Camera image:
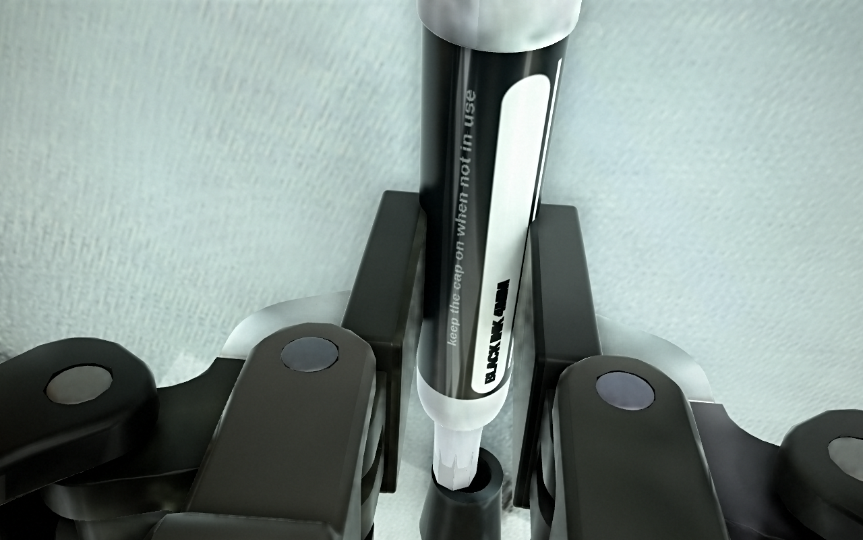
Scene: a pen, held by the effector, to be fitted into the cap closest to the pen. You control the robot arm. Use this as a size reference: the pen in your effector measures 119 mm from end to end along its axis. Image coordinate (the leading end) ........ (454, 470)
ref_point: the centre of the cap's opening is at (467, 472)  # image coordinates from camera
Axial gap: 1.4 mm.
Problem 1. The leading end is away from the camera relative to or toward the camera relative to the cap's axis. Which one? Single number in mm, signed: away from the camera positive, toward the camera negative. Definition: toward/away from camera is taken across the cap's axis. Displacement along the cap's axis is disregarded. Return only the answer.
-1
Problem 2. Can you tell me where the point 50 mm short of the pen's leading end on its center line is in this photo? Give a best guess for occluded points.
(468, 315)
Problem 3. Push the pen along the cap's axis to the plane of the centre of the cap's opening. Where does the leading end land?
(453, 474)
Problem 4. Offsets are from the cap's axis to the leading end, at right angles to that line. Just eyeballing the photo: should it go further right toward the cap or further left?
It should go further right.
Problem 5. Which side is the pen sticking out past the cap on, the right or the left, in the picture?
left
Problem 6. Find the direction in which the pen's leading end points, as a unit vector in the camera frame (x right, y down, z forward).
[-0.02, 0.69, 0.72]
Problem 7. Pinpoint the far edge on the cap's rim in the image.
(469, 453)
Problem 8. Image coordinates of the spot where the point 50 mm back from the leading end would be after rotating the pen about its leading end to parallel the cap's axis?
(474, 282)
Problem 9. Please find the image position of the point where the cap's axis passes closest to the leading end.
(468, 468)
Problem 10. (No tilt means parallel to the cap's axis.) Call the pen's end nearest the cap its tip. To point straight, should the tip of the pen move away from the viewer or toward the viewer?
toward
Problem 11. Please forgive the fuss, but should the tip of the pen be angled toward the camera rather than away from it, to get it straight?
Yes
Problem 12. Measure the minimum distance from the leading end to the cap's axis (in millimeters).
3 mm
